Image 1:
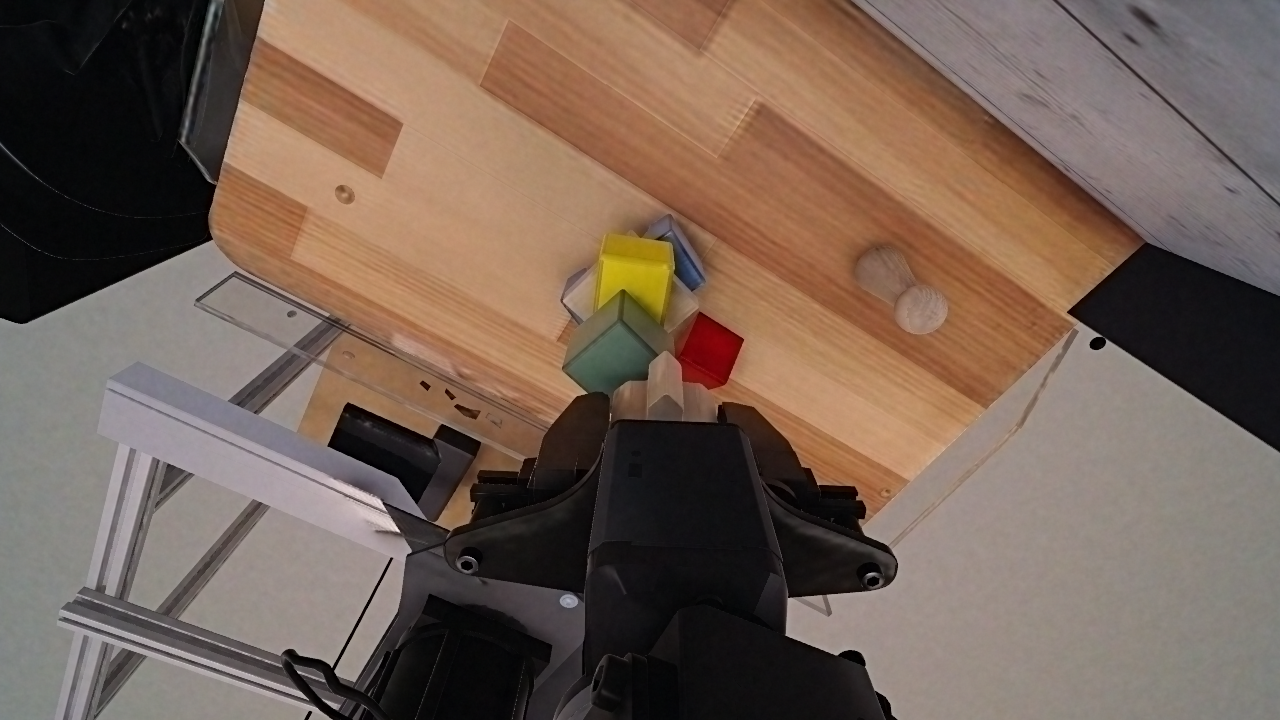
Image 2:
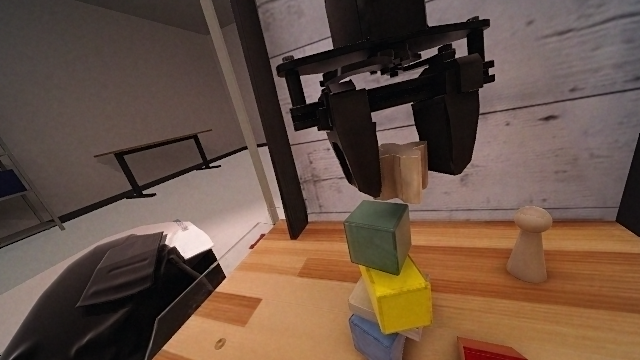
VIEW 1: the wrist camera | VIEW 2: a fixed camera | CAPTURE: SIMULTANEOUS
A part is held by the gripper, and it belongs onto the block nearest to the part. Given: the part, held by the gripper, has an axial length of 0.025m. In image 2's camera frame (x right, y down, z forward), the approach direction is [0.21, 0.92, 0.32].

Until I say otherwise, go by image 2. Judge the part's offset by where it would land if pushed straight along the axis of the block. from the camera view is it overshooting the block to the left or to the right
to the right
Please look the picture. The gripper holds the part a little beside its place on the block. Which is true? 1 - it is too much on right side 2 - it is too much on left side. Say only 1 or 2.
1
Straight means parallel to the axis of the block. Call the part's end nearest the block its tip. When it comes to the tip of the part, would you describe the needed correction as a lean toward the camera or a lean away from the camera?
Toward
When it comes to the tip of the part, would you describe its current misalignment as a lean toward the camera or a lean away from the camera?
Away
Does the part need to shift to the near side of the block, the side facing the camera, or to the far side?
near
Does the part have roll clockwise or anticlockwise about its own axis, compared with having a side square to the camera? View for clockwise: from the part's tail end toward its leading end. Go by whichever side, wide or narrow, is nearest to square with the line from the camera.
Clockwise
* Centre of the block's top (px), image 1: x=618, y=373
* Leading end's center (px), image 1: x=663, y=394
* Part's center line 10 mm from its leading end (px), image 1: x=663, y=411
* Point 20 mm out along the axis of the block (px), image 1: x=615, y=404
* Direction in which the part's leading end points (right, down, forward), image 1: [0.03, -0.51, 0.86]
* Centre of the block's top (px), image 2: x=375, y=212
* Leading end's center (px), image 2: x=400, y=191
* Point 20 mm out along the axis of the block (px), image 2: x=371, y=180
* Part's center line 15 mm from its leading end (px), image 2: x=398, y=166
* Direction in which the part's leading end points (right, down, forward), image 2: [0.22, 0.91, 0.36]
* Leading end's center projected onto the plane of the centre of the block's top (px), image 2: x=402, y=206
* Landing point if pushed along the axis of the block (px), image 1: x=663, y=379
